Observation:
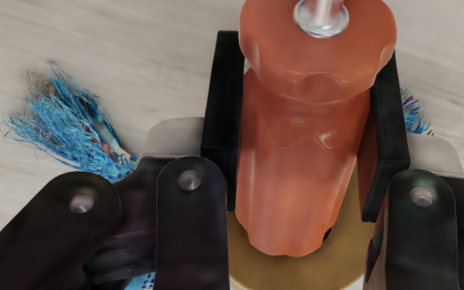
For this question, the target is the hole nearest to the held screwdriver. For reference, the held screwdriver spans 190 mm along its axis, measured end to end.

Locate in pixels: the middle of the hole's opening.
(294, 199)
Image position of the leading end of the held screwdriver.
(285, 215)
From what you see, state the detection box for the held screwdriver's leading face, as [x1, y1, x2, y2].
[240, 176, 329, 258]
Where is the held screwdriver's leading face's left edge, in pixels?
(240, 214)
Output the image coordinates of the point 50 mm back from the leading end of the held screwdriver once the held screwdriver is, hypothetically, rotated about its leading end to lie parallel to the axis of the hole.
(295, 167)
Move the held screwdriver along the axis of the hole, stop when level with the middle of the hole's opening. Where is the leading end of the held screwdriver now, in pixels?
(284, 219)
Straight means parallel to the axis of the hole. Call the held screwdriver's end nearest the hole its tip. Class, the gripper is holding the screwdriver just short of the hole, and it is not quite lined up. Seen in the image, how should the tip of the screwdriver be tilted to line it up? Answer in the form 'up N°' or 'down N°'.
up 13°
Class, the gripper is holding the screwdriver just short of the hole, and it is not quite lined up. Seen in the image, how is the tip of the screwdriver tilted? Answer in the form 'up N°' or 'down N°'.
down 13°
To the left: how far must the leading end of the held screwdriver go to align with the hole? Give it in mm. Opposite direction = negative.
-3
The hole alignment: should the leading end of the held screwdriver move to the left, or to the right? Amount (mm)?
Right, 3 mm
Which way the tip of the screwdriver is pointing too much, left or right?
It points too much to the left.
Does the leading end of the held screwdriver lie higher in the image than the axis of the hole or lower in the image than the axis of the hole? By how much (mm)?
Lower, 6 mm
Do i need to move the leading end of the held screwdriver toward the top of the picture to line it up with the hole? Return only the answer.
Yes
